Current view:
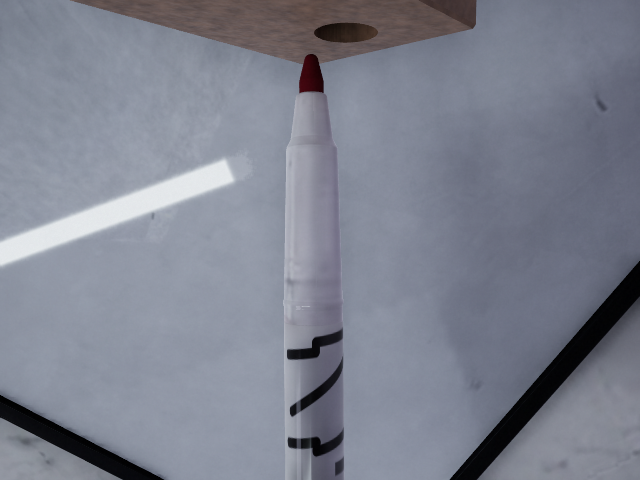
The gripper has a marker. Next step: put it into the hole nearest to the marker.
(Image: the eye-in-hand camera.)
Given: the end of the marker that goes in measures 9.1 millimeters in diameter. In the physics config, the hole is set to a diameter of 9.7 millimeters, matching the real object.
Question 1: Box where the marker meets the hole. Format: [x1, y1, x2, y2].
[170, 0, 500, 330]
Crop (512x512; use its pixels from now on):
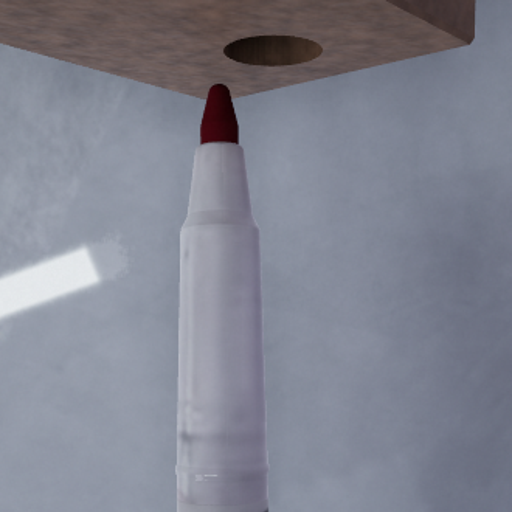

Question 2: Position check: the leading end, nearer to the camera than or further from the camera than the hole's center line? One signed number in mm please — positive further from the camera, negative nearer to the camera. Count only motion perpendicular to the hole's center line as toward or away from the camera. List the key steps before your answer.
Leading end at (219, 85), hole at (272, 51)
Gap along the axis ≈ 2.8 mm
Pushed straight in, it lands at (219, 56)
Its miss has a component of 5.2 px further from the camera
Scale that way ≈ 3.13 px/mm
Offset = 5.2 / 3.13 = 1.7 mm
Answer: +1.7

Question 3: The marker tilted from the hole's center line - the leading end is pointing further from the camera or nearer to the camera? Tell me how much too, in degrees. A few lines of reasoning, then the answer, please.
Leading end at (219, 85)
30 mm back along its center line: (221, 383)
If it were straight, that would be at (217, 382)
The difference has a component of 1.7 px nearer to the camera
At about 0.89 px/mm, that's 1.7 / 0.89 = 1.9 mm
Its back end leans asin(1.9 / 30) = 4° that way, so its leading end points further from the camera
Answer: Further, 4 degrees

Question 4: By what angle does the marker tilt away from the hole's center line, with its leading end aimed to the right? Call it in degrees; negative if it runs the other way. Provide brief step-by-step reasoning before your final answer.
Leading end at (219, 85)
30 mm back along its center line: (221, 383)
If it were straight, that would be at (217, 382)
The difference has a component of 4.9 px to the right
At about 9.81 px/mm, that's 4.9 / 9.81 = 0.5 mm
Its back end leans asin(0.5 / 30) = 1° that way, so its leading end points to the left
Answer: -1

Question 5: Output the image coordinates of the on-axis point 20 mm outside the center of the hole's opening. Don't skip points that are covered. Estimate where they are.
(270, 256)

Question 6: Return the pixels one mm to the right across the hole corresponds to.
10.2

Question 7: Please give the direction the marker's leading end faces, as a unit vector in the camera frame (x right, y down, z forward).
[-0.01, -1.00, -0.01]

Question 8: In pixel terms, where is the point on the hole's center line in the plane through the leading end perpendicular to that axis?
(272, 80)
